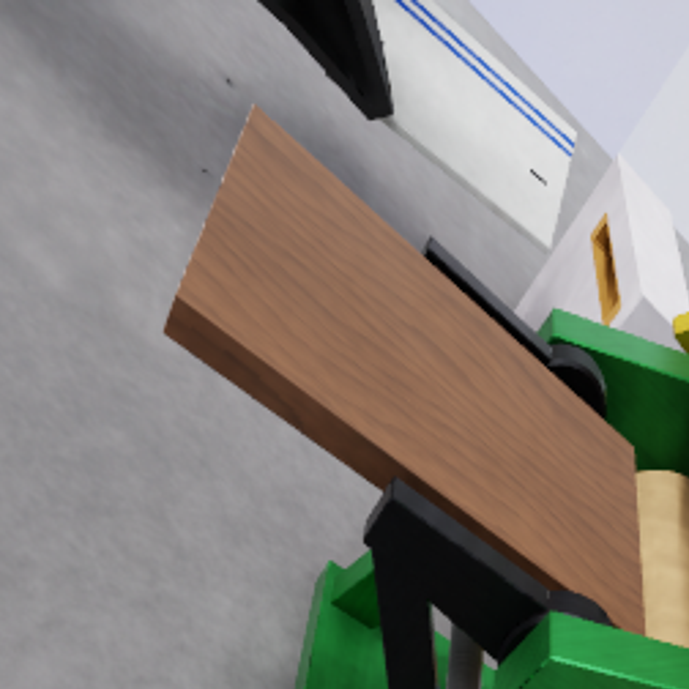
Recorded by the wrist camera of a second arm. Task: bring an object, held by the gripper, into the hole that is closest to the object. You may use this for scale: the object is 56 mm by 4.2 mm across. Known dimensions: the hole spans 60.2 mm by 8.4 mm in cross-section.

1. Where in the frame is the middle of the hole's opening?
(605, 269)

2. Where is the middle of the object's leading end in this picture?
(562, 194)

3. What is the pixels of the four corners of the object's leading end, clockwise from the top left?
(577, 133), (551, 247), (546, 255), (572, 143)

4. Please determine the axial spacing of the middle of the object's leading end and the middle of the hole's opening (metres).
0.0228 m

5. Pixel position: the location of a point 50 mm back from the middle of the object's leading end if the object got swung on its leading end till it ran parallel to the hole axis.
(462, 90)

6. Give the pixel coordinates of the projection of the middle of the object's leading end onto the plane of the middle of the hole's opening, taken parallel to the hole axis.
(602, 236)

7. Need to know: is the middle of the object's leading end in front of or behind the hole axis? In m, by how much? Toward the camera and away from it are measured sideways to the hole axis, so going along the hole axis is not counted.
Can't tell exactly from this view: somewhere between 0.0150 m behind and 0.0280 m behind. I'd look again from closer, or from another side.

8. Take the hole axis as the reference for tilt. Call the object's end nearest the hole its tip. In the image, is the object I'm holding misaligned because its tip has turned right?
Yes

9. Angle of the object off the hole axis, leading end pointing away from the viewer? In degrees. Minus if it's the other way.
-4.1

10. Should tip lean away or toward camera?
away

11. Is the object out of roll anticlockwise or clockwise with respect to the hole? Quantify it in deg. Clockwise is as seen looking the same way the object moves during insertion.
clockwise, 21.5 degrees
